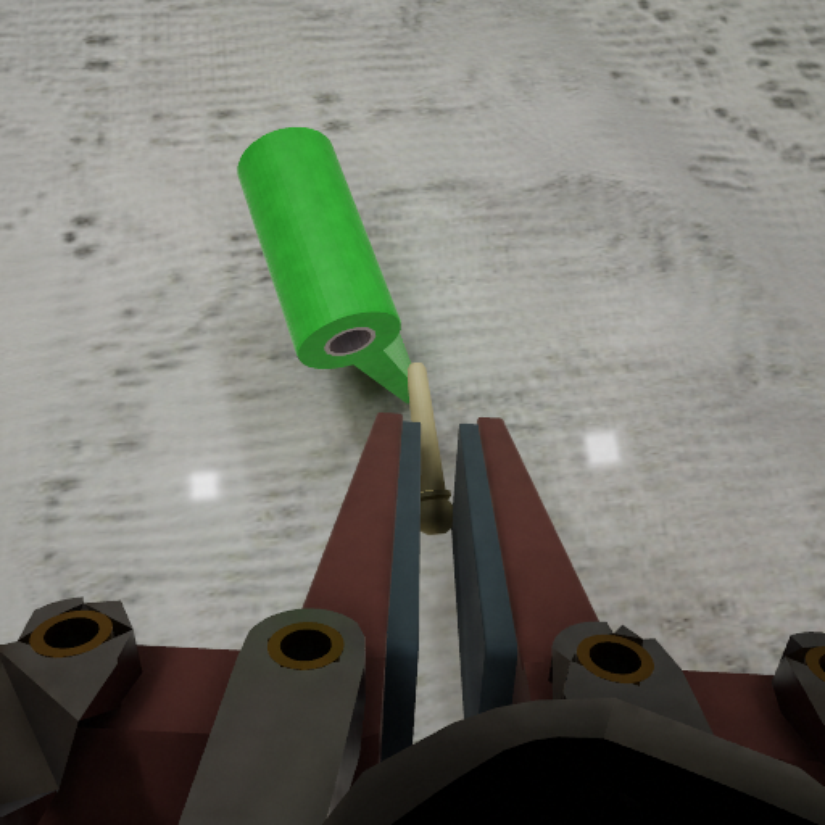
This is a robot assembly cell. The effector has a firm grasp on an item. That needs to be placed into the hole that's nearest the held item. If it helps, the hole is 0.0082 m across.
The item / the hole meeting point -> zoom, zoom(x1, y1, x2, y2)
zoom(270, 220, 630, 580)
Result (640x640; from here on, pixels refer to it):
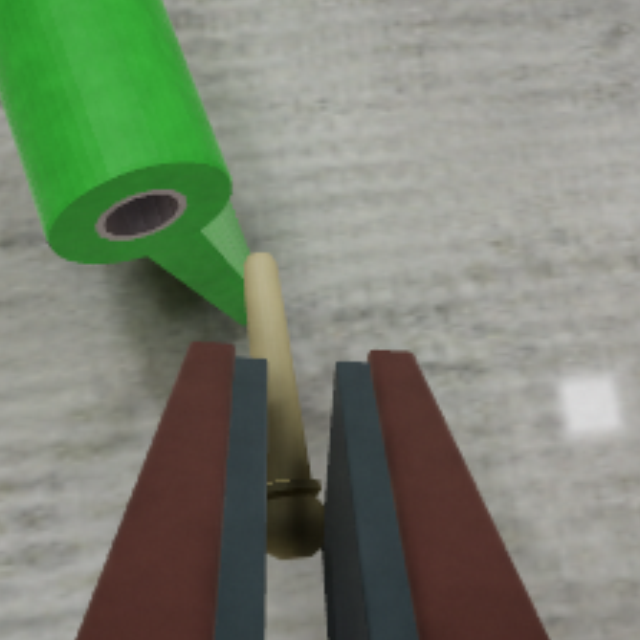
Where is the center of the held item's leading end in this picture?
(258,256)
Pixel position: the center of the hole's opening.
(141,215)
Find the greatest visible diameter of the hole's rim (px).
77 px
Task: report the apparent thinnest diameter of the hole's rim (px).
35 px
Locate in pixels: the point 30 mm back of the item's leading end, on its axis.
(296,558)
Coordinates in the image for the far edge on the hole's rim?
(148,231)
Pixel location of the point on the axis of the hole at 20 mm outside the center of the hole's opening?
(203,386)
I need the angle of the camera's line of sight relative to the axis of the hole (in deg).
63.8 degrees
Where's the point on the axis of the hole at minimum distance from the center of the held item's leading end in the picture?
(172,302)
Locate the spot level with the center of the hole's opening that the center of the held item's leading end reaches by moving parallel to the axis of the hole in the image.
(224,168)
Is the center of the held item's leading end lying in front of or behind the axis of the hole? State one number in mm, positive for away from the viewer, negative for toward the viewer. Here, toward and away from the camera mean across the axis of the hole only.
-3.4
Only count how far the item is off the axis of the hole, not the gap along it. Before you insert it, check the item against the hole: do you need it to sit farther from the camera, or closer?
Farther
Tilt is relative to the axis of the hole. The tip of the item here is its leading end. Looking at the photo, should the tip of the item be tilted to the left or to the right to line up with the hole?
To the left.
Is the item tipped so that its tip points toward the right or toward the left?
Its tip points toward the right.
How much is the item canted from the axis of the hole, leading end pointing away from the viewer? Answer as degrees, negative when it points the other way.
-6.4
